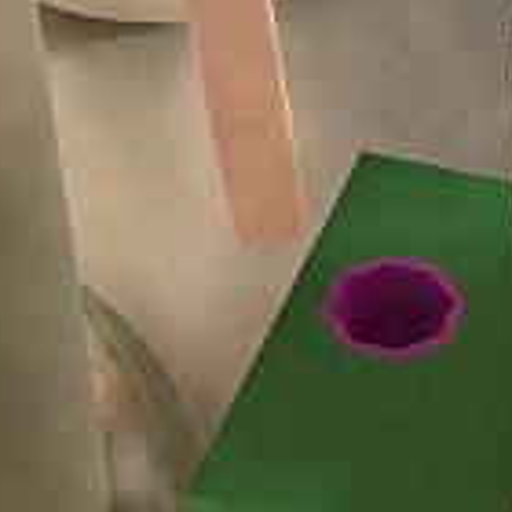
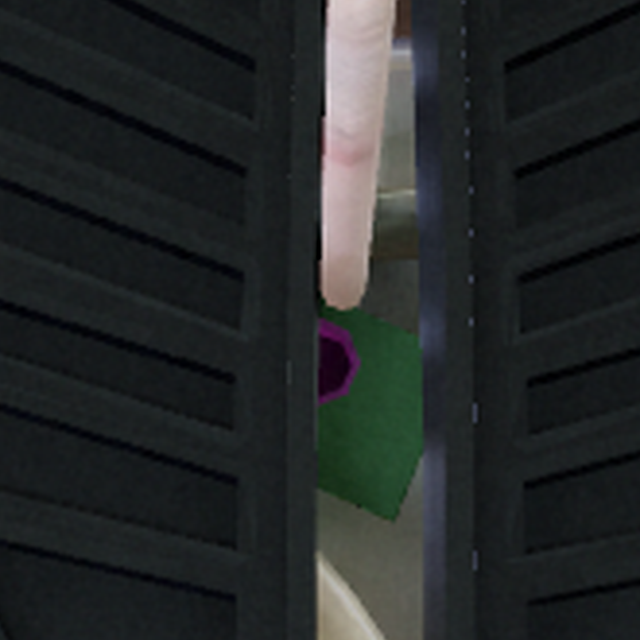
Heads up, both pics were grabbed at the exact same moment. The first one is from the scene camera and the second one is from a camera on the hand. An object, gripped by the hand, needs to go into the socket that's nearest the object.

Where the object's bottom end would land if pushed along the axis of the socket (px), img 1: (274, 284)
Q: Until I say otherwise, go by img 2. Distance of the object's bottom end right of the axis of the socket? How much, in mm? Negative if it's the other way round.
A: +3.5
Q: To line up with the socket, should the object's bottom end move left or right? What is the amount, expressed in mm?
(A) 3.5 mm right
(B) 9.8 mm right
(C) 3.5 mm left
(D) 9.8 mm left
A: C
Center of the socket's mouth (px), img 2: (316, 361)
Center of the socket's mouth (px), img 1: (393, 306)
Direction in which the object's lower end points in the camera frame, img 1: [0.01, 0.71, 0.70]
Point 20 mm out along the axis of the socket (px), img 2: (314, 355)
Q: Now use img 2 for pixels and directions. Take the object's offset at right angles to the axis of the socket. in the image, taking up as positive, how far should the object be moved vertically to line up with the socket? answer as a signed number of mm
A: -8.9 mm
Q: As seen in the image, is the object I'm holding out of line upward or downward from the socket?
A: upward
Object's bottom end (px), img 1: (269, 226)
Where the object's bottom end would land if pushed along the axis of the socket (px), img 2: (342, 291)
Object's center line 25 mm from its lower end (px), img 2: (343, 260)
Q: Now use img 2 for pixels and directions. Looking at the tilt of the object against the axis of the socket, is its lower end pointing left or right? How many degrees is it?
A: 1° left
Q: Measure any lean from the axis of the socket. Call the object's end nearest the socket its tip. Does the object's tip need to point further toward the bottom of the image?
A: No
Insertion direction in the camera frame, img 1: [-0.05, 0.71, 0.70]
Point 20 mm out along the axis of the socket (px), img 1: (387, 106)
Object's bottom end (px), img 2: (342, 288)
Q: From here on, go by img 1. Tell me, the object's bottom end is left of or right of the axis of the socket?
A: Left
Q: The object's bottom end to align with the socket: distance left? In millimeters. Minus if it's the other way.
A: -9.0
